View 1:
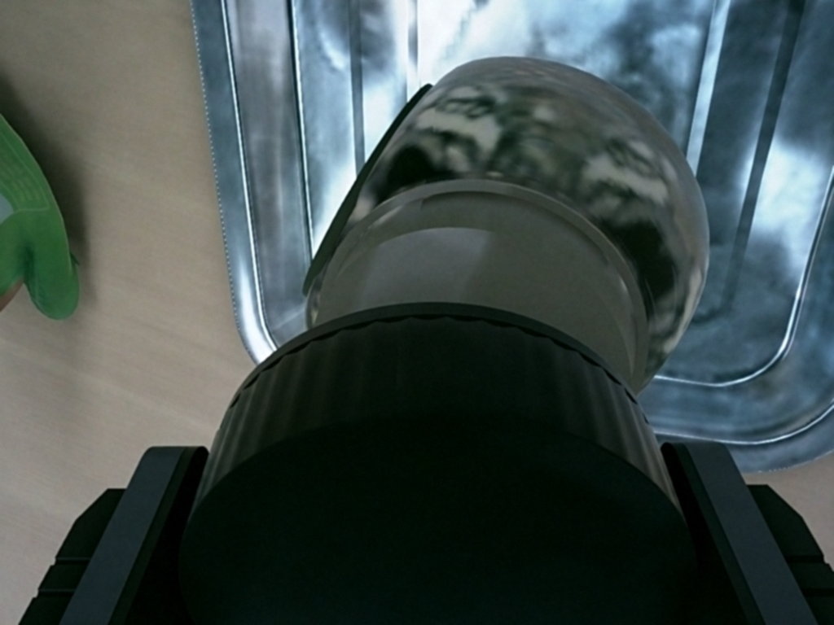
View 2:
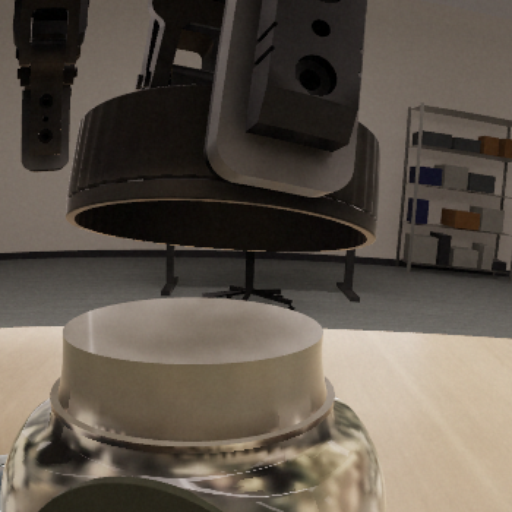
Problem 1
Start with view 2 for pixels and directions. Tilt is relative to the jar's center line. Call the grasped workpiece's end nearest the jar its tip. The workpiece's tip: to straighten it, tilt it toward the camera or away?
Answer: Away, by 14°.
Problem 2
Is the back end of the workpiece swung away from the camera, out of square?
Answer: Yes
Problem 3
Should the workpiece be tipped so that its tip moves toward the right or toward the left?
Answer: Its tip should move toward the right.
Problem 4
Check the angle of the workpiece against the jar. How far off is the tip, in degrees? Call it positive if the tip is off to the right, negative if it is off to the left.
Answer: -3°
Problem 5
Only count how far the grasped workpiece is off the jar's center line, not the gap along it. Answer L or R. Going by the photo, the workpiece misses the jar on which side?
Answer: R
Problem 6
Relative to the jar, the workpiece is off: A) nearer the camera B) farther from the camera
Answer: B
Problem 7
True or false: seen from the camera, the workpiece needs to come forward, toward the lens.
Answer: True
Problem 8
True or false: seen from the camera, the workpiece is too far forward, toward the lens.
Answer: False
